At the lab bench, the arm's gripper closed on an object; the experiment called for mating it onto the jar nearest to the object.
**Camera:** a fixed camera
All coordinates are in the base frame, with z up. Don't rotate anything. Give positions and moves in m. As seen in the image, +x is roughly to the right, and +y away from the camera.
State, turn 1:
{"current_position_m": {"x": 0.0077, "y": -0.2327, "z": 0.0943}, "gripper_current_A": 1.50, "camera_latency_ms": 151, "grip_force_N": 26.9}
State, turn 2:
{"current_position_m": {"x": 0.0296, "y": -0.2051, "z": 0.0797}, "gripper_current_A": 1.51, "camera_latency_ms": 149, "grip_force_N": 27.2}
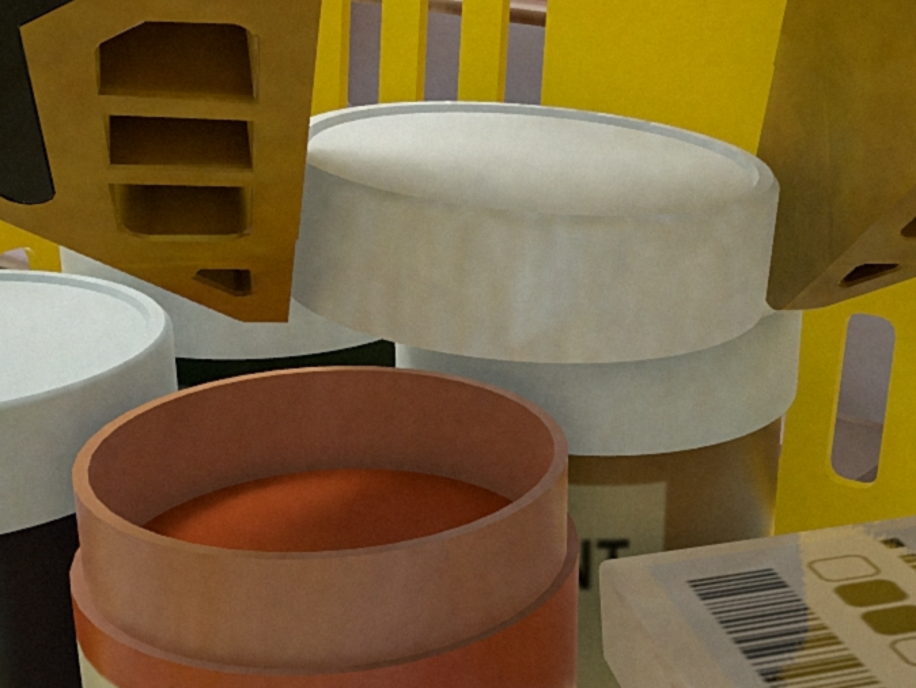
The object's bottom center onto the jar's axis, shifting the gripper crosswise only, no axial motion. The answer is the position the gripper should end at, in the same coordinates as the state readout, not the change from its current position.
{"x": 0.0092, "y": -0.2257, "z": 0.0797}
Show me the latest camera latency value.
149 ms
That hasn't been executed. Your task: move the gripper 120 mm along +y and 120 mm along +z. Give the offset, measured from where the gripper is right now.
{"x": 0.0000, "y": 0.1200, "z": 0.1200}
